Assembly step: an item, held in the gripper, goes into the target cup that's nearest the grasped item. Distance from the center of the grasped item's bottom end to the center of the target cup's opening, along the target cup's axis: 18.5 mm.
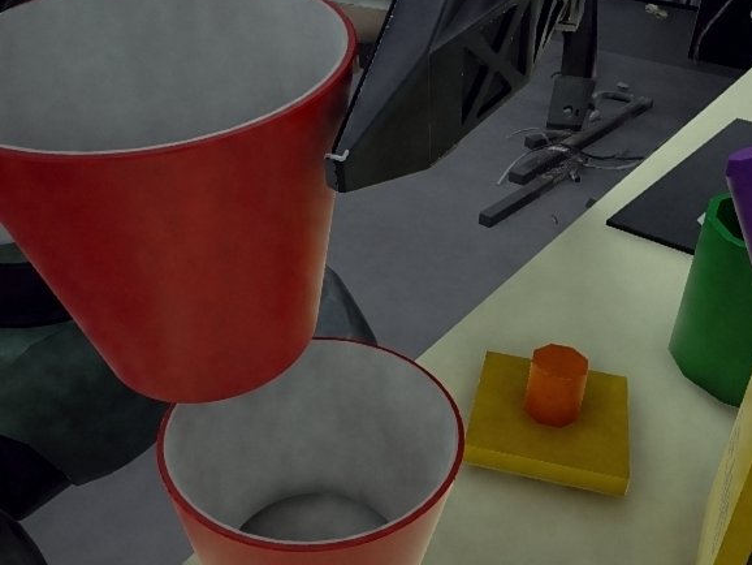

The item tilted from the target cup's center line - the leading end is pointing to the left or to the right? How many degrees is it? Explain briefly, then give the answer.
Leading end at [213, 323]
50 mm back along its center line: [146, 45]
If it were straight, that would be at [190, 24]
The difference has a component of 39.1 px to the left
At about 7.84 px/mm, that's 39.1 / 7.84 = 5.0 mm
Its top leans asin(5.0 / 50) = 6° that way, so its leading end points to the right
Answer: 6 degrees right

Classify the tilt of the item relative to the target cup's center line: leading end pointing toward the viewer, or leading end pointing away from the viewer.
Away

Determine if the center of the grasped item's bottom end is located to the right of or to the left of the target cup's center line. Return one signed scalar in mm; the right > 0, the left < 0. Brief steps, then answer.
Leading end at [213, 323], target cup at [314, 425]
Gap along the axis ≈ 18.5 mm
Pushed straight in, it lands at [220, 406]
Its miss has a component of 93.6 px to the left
Scale that way ≈ 5.66 px/mm
Offset = 93.6 / 5.66 = 16.5 mm
Answer: -16.5

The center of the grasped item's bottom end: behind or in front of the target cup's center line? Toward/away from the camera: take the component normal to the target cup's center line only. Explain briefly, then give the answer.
Leading end at [213, 323], target cup at [314, 425]
Gap along the axis ≈ 18.5 mm
Pushed straight in, it lands at [220, 406]
Its miss has a component of 25.8 px away from the viewer
Scale that way ≈ 3.75 px/mm
Offset = 25.8 / 3.75 = 6.9 mm
Answer: Behind

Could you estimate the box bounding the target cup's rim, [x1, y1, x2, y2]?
[167, 341, 455, 539]

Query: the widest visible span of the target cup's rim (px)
288

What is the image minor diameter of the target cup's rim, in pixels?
198

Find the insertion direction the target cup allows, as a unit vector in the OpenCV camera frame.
[-0.07, 0.87, 0.49]

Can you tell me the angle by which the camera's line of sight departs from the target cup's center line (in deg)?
48

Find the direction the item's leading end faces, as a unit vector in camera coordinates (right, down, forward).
[0.00, 0.77, 0.64]

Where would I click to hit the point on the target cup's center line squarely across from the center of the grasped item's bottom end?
[314, 340]
